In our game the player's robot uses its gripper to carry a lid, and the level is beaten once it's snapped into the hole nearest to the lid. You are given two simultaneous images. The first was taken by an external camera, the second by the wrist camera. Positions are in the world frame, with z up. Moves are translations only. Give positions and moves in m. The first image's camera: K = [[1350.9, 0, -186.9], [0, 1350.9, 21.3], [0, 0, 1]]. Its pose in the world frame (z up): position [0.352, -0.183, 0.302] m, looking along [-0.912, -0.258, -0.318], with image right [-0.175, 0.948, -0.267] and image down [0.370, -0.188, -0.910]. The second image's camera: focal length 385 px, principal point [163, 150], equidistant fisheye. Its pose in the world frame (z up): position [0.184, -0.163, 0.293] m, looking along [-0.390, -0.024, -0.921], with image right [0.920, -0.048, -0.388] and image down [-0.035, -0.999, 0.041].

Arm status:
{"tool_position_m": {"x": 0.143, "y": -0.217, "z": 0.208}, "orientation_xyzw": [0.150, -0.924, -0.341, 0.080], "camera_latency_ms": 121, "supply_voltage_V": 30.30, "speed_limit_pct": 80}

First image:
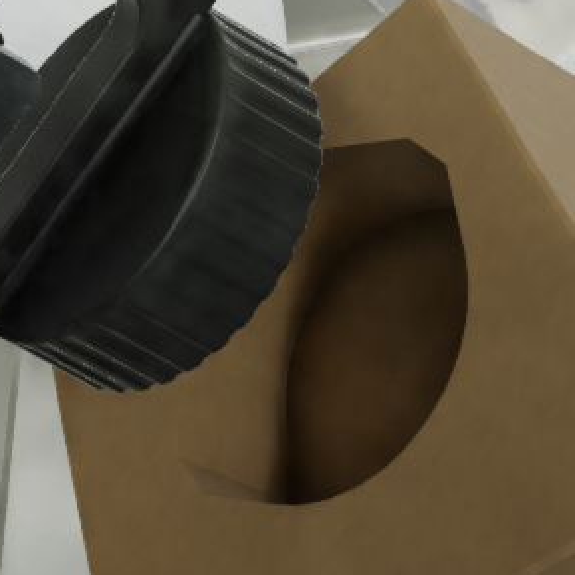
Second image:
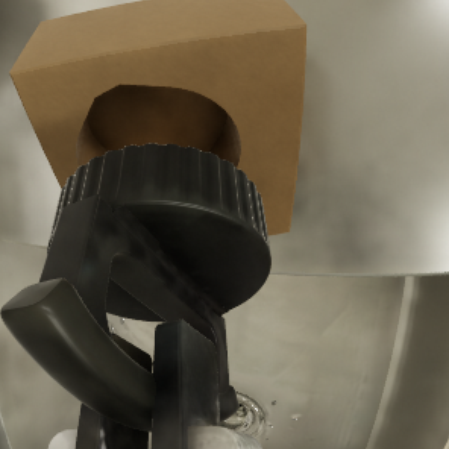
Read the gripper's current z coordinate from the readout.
0.208
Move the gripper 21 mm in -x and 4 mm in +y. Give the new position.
{"x": 0.122, "y": -0.213, "z": 0.208}
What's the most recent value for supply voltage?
30.30 V
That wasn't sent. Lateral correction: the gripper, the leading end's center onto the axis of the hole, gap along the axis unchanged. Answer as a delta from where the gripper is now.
{"x": -0.002, "y": -0.007, "z": -0.006}
